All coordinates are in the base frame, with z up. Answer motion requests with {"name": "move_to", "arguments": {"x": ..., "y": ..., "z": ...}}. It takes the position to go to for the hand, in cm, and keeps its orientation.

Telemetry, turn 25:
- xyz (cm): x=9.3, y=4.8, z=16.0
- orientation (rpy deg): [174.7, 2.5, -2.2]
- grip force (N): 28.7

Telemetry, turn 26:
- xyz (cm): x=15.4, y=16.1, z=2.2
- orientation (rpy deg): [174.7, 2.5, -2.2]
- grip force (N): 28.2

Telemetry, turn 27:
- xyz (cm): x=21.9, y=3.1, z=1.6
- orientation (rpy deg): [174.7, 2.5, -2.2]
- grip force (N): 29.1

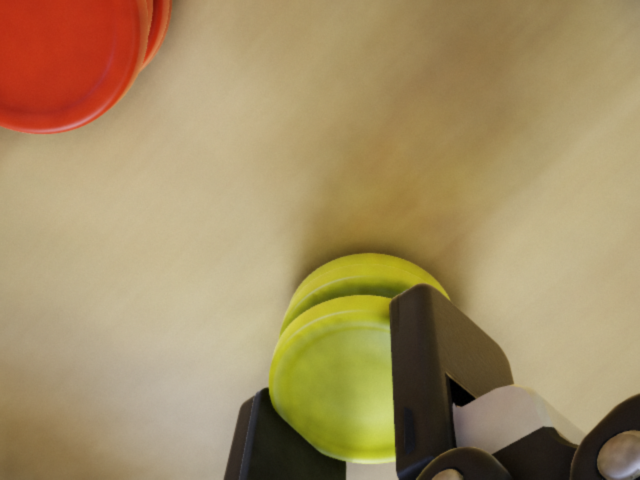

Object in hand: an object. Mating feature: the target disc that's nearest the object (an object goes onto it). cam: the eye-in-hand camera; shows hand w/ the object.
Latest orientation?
[174.7, 2.5, -2.2]
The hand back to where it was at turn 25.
{"name": "move_to", "arguments": {"x": 9.3, "y": 4.8, "z": 16.0}}
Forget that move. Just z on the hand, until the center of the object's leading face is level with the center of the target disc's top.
{"name": "move_to", "arguments": {"x": 21.9, "y": 3.1, "z": 1.2}}
